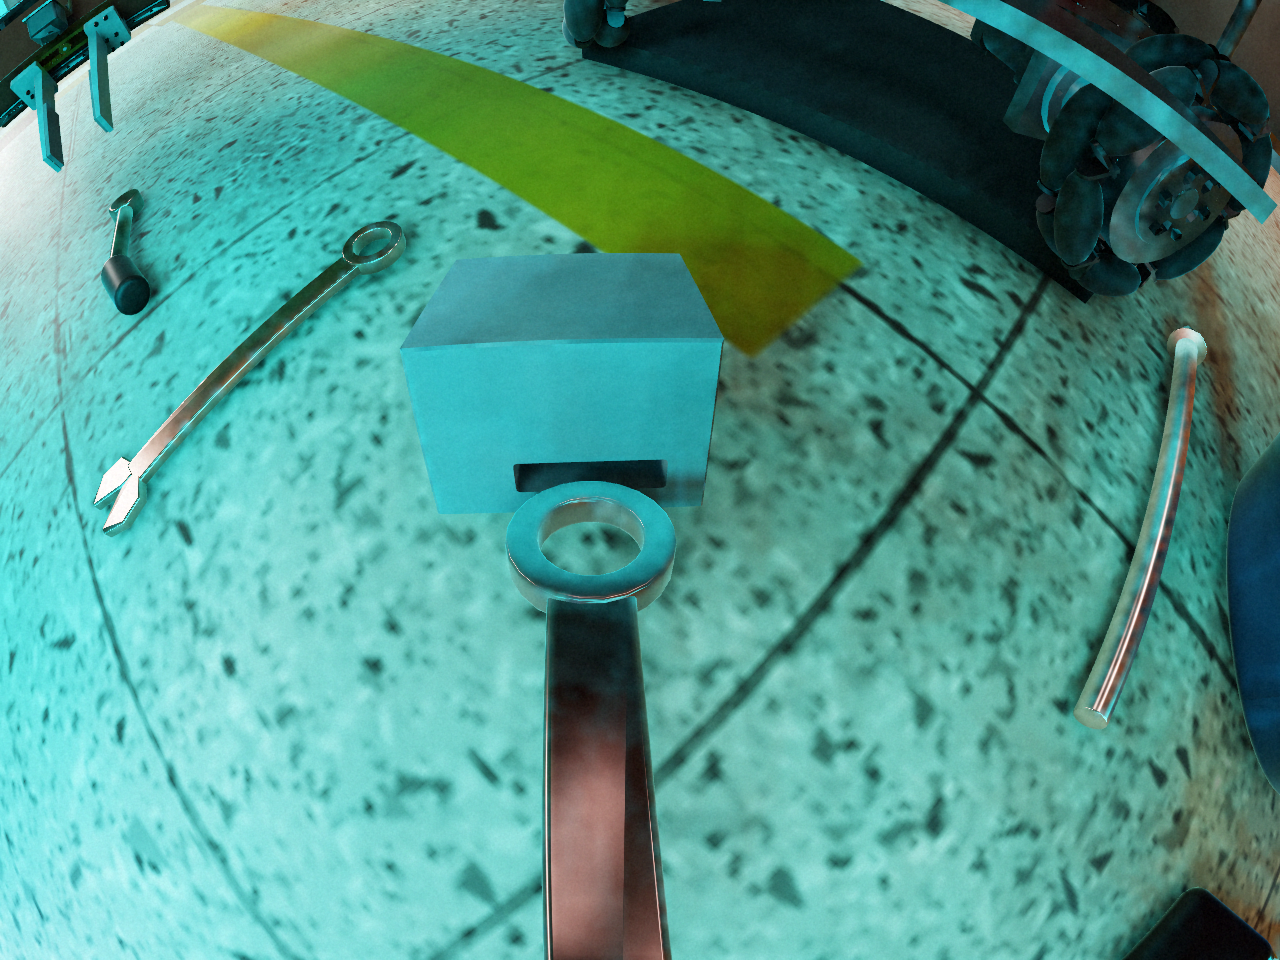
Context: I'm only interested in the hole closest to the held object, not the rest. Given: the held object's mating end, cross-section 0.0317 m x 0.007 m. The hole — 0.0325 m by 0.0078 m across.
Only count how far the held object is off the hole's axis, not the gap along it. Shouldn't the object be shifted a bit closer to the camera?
Yes

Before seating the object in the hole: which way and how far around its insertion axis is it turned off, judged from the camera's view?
clockwise 2°
